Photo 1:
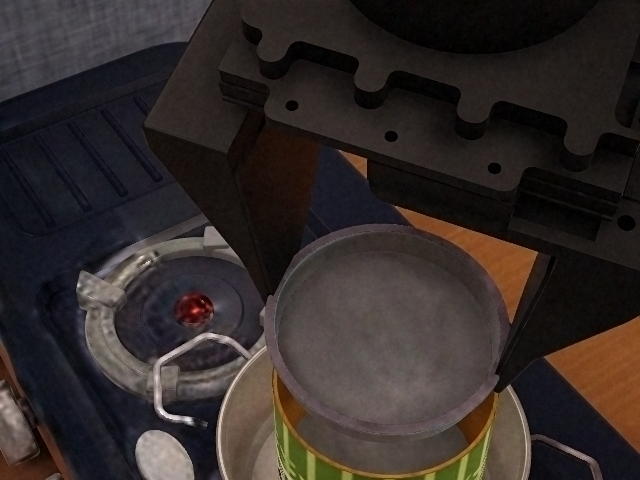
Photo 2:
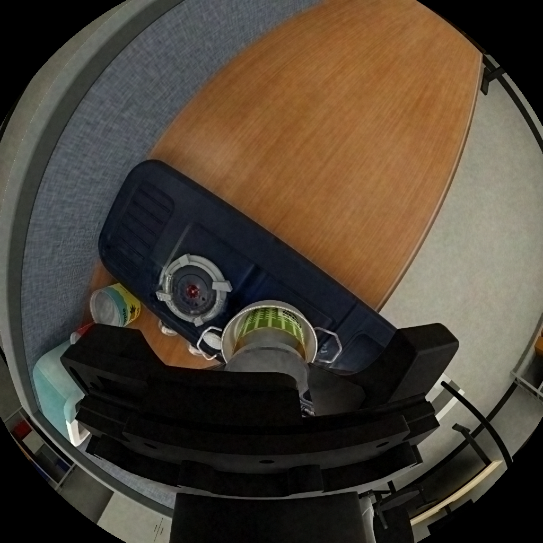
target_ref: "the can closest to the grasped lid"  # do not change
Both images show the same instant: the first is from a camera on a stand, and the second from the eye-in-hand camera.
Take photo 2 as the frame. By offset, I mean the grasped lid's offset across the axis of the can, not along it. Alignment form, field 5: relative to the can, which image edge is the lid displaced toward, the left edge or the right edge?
Left edge
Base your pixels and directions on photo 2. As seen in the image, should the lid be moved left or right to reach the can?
Right
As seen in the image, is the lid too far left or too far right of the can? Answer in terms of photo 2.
Too far left
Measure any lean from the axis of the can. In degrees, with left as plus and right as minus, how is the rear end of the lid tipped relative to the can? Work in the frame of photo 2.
-3°
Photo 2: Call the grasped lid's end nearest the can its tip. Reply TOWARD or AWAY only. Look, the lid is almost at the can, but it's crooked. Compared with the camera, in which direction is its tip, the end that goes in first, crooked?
TOWARD
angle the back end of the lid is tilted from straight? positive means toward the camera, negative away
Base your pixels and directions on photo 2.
-5°
